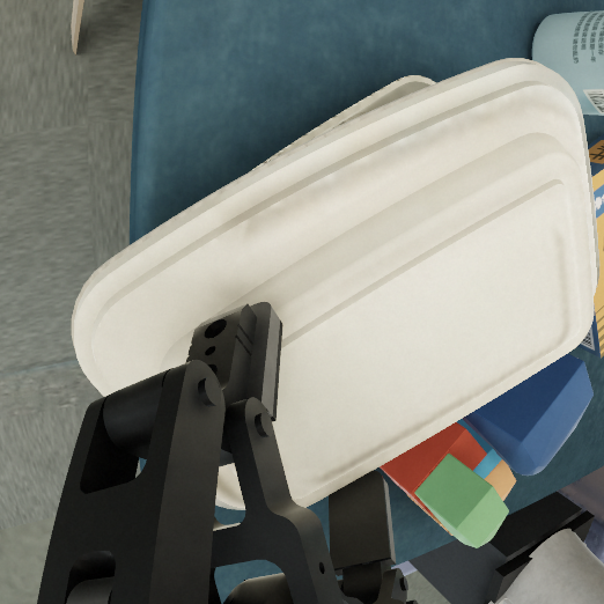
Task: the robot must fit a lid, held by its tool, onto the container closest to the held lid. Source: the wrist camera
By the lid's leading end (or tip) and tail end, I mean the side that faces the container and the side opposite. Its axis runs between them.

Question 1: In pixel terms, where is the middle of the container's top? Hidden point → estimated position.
[332, 272]
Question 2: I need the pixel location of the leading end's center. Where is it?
[376, 298]
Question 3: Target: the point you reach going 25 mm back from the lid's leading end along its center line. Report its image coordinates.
[407, 333]
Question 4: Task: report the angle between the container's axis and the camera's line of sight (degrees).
33°
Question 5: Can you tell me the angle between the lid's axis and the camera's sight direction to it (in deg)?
36°
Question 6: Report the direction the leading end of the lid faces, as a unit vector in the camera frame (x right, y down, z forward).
[-0.36, -0.58, 0.73]
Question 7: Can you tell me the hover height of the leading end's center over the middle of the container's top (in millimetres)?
40 mm
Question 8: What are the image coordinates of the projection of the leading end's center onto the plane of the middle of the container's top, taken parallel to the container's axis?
[321, 272]
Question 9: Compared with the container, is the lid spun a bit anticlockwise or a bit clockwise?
clockwise
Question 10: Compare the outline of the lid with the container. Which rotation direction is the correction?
Counterclockwise
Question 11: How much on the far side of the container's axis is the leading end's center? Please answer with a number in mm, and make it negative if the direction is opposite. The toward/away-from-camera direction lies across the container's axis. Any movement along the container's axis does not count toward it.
-5
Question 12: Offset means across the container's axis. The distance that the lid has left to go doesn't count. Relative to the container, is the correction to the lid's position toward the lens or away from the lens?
Away from the lens
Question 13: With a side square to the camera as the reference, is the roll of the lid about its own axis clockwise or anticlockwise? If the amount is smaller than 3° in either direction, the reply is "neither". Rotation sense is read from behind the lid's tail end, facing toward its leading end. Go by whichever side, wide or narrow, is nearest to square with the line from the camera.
clockwise
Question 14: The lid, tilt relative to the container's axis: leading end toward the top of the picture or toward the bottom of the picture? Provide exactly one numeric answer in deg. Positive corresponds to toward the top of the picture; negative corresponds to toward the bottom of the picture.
13
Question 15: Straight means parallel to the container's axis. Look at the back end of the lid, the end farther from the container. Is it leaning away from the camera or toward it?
Toward it
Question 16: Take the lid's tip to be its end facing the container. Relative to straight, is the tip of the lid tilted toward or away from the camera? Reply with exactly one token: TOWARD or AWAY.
AWAY
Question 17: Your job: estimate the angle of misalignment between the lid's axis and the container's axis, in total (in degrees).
14°
